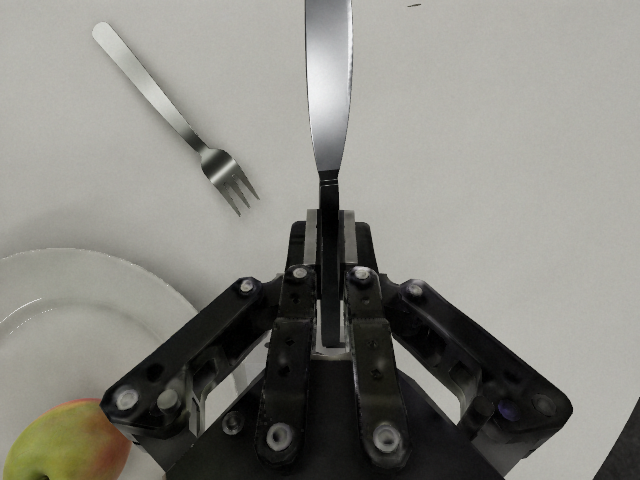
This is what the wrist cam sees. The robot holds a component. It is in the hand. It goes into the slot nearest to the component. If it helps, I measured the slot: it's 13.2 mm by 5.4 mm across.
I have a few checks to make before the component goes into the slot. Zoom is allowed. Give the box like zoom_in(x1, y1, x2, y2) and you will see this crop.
zoom_in(280, 270, 380, 370)
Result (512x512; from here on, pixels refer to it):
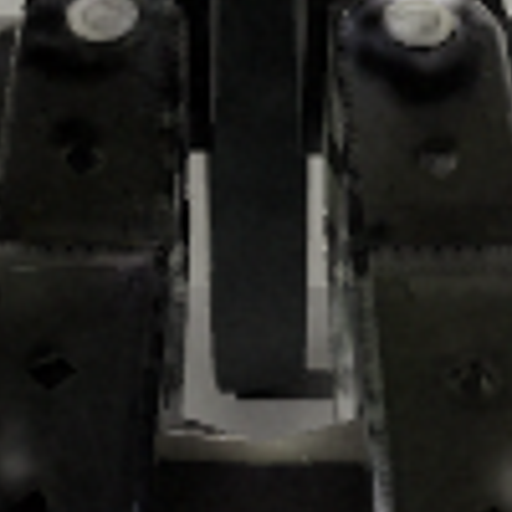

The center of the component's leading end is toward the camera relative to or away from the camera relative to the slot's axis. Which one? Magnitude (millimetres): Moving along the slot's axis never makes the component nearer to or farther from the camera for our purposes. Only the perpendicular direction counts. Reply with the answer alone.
0.5 mm away

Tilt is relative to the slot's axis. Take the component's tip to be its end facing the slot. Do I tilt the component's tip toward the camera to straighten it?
Yes.

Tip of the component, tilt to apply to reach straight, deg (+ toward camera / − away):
10°

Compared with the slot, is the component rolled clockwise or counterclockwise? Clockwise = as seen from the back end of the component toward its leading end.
Counterclockwise

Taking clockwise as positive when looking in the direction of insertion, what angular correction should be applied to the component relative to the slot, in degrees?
12°

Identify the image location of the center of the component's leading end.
(259, 378)

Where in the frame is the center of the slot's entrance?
(290, 385)

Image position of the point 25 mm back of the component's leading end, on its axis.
(257, 234)

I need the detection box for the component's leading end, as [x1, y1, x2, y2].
[212, 361, 306, 397]

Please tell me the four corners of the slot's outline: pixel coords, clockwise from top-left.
(236, 370), (344, 370), (346, 401), (236, 400)

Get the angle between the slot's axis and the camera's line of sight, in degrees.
49

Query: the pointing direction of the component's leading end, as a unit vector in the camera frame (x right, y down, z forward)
[0.03, 0.82, 0.57]

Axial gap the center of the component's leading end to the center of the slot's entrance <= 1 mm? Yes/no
Yes
